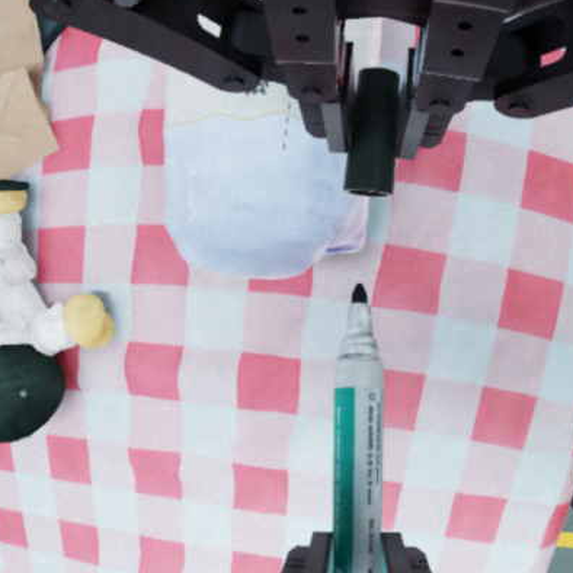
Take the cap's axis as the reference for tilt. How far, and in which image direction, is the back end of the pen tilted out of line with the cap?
5° to the right
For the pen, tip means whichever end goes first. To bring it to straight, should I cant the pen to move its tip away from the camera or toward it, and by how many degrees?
Tip toward the camera, 22°
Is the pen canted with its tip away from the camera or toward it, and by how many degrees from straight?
Tip away from the camera, 22°
